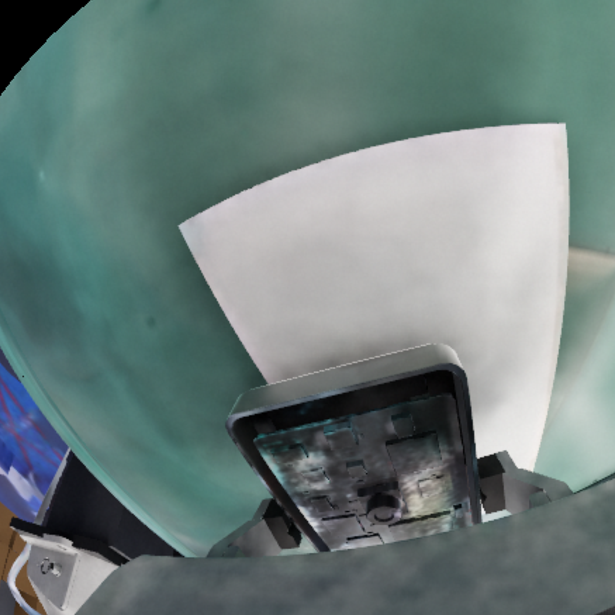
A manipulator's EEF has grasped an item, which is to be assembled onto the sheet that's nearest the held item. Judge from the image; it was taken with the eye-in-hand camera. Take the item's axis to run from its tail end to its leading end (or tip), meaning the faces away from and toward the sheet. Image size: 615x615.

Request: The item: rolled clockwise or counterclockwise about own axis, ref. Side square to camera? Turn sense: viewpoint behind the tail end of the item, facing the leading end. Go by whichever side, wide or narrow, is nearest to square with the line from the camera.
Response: counterclockwise

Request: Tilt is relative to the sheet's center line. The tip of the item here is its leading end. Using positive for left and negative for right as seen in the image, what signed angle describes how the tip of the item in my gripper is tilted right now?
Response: -2°

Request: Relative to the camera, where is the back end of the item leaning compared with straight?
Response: Toward the camera
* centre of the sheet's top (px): (438, 432)
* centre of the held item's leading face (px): (382, 483)
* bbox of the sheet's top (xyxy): [175, 123, 566, 538]
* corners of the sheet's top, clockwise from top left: (175, 222), (566, 123), (527, 500), (381, 538)
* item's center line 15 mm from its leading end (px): (384, 511)
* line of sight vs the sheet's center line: 54 degrees
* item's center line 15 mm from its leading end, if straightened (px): (386, 514)
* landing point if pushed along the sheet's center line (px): (376, 442)
